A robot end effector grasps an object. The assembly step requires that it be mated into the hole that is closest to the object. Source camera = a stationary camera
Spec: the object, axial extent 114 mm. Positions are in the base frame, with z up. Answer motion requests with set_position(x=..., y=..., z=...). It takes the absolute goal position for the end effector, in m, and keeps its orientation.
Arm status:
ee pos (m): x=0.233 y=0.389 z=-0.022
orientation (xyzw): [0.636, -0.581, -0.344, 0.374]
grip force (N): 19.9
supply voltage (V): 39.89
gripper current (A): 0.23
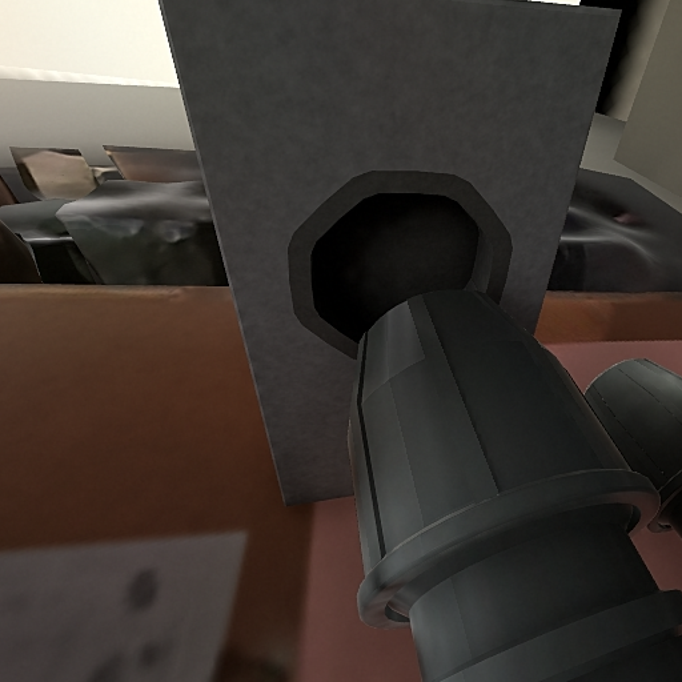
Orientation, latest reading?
[0.636, -0.581, -0.344, 0.374]
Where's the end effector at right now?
x=0.233 y=0.389 z=-0.022
